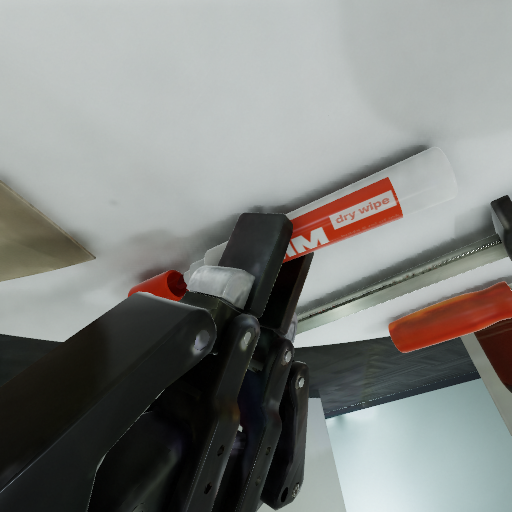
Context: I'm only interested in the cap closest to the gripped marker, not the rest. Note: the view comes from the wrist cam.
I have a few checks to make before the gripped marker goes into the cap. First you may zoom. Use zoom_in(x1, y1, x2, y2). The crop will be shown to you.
zoom_in(130, 230, 230, 330)
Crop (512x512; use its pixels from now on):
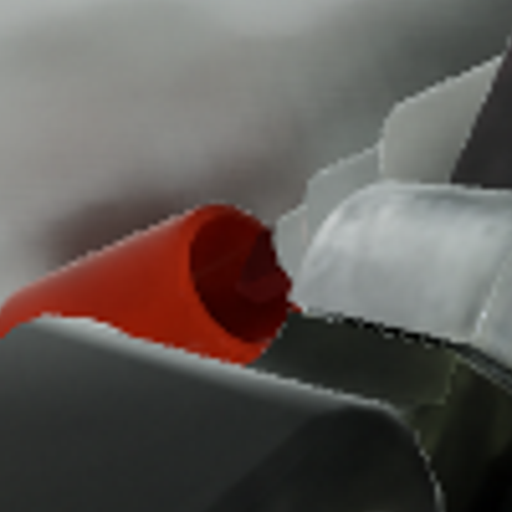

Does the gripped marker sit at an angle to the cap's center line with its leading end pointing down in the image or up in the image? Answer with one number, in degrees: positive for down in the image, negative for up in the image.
-5

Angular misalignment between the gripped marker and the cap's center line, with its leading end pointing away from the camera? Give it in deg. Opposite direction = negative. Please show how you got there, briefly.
If it were straight, the gripped marker would be seen about 50° from end-on
It's seen about 55° from end-on
Its back end leans 55 - 50 = 5° away from the camera, so its leading end points toward the camera
Final answer: -5
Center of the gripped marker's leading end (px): (247, 281)
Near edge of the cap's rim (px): (200, 301)
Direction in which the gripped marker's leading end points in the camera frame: [-0.87, 0.36, 0.34]

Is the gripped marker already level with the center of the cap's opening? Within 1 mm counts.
Yes
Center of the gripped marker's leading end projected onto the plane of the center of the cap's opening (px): (243, 283)
